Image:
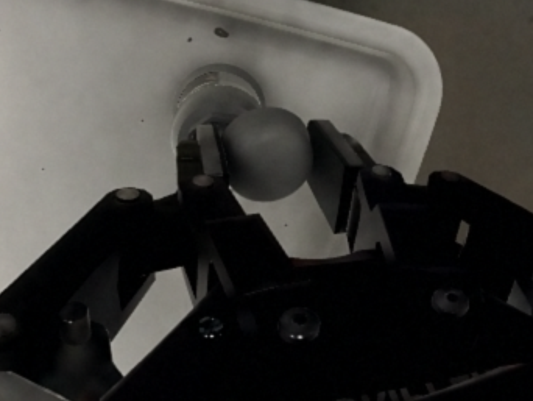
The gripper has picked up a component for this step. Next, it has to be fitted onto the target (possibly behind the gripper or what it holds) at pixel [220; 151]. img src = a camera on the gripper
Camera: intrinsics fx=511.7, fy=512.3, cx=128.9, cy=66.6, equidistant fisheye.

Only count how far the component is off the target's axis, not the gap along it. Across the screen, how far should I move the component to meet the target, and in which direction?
15 mm to the left
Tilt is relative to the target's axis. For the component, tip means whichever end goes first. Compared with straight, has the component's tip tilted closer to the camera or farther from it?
Closer to the camera.
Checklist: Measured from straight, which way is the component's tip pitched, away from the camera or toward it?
The tip is pitched 15° toward the camera.
